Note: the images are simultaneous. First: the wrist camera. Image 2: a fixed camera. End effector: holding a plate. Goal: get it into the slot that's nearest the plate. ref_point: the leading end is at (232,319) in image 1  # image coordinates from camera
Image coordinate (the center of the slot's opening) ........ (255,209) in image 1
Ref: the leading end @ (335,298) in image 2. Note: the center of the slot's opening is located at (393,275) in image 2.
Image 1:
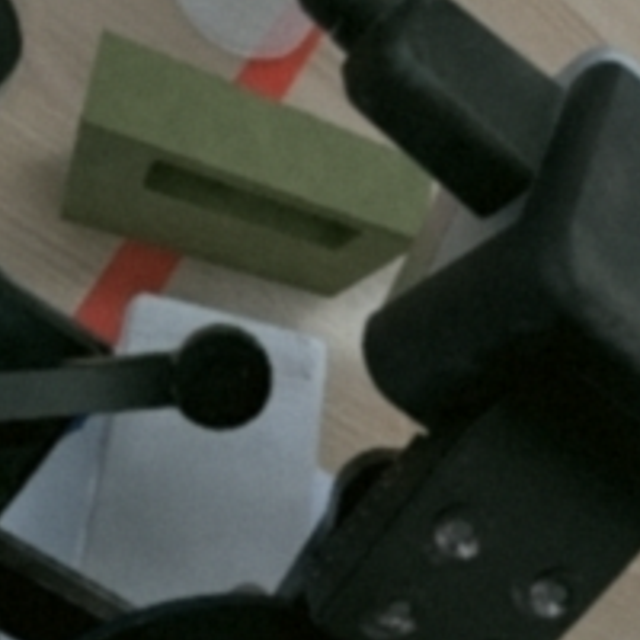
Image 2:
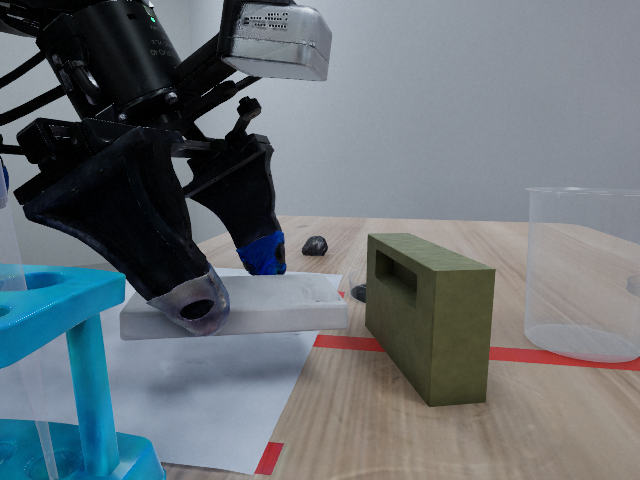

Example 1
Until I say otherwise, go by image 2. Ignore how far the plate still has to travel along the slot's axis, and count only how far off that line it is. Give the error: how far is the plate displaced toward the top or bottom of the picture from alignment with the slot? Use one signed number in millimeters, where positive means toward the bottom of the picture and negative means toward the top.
+11 mm

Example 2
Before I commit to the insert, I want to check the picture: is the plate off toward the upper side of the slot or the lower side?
It's off toward the lower side in the picture.
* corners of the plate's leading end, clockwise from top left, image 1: (138,287), (329,337), (311,346), (129,300)
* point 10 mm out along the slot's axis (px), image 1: (251,239)
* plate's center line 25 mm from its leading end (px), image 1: (220,398)
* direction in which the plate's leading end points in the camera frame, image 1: [0.11, -0.95, 0.29]
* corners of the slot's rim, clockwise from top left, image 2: (376,248), (417,274), (415,310), (375,276)
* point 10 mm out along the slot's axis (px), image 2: (375,276)
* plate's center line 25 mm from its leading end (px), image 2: (289,300)
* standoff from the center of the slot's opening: 32 mm
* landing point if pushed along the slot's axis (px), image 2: (393,295)
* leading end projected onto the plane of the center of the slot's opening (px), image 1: (247,225)
